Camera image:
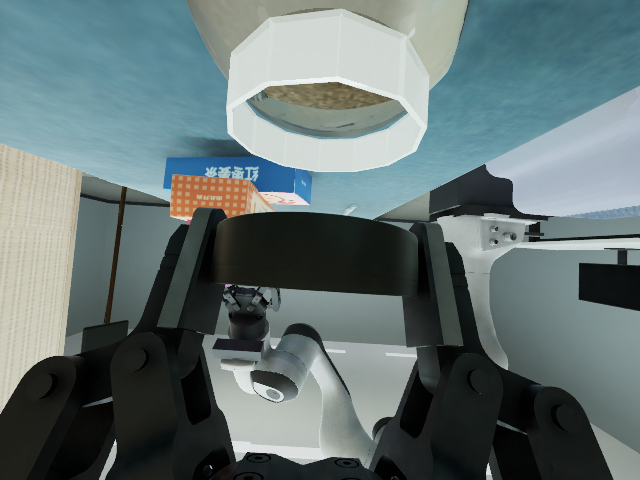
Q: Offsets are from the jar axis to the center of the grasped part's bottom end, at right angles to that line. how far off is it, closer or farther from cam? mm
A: farther, 10.5 mm
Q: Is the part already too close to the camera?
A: No
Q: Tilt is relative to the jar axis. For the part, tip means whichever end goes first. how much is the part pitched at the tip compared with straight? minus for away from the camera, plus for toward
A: -8°
